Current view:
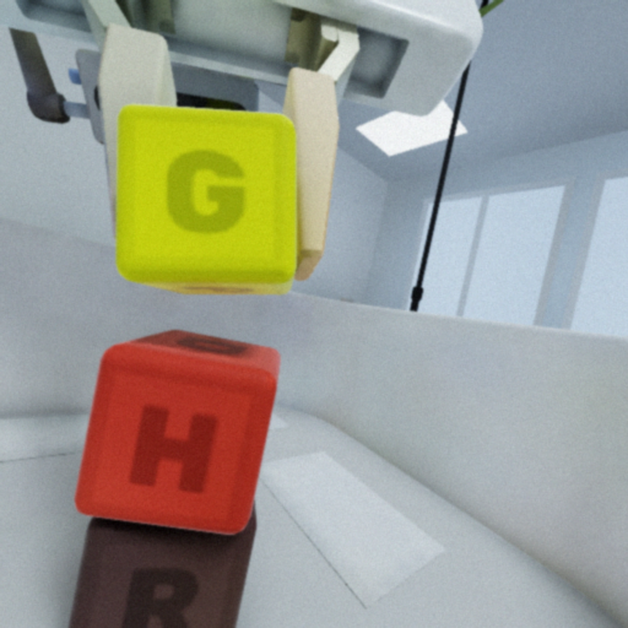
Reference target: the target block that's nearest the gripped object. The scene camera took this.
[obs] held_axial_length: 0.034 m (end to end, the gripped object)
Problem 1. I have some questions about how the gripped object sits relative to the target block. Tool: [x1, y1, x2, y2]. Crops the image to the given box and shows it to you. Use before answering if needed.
[50, 100, 420, 470]
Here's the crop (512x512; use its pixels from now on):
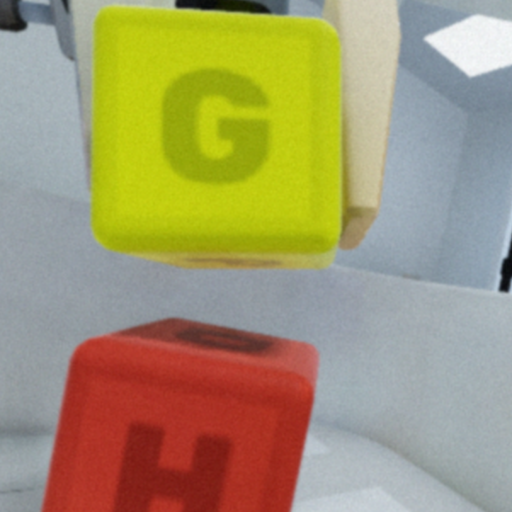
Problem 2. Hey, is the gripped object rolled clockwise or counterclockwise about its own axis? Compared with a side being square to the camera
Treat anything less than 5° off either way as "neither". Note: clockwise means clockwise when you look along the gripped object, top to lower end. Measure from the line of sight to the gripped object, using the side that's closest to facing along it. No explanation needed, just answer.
Clockwise
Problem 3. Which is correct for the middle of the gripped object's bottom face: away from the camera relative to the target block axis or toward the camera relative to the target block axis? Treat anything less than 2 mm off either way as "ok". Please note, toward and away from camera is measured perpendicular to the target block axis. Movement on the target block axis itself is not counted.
ok
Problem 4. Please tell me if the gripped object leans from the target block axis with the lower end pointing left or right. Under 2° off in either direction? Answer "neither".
Right
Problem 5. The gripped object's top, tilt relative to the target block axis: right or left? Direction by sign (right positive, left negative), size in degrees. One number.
-11
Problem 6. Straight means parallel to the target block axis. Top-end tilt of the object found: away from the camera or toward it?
The top end is tilted 6° away from the camera.
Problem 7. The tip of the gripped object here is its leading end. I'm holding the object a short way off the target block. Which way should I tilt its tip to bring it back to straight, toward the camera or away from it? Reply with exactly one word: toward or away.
away
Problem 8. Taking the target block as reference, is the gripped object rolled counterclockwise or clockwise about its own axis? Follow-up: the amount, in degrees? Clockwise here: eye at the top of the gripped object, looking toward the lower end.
Counterclockwise, 1°
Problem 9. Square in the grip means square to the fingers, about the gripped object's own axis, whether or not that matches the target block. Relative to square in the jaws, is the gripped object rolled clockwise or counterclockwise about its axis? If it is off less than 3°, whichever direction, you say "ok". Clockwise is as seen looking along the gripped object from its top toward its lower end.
Clockwise
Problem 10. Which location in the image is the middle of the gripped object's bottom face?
(240, 263)
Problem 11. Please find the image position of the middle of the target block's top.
(225, 340)
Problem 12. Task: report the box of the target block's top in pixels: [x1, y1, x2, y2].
[75, 314, 318, 379]
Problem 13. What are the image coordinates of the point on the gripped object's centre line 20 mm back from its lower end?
(240, 150)
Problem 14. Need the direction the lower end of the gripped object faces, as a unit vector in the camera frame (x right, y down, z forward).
[0.00, 1.00, -0.01]
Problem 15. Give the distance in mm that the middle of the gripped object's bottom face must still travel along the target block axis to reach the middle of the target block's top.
14 mm
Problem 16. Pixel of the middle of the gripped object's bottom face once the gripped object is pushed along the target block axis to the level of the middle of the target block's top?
(225, 340)
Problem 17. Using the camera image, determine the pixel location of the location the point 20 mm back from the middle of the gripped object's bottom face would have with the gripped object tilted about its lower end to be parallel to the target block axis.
(262, 150)
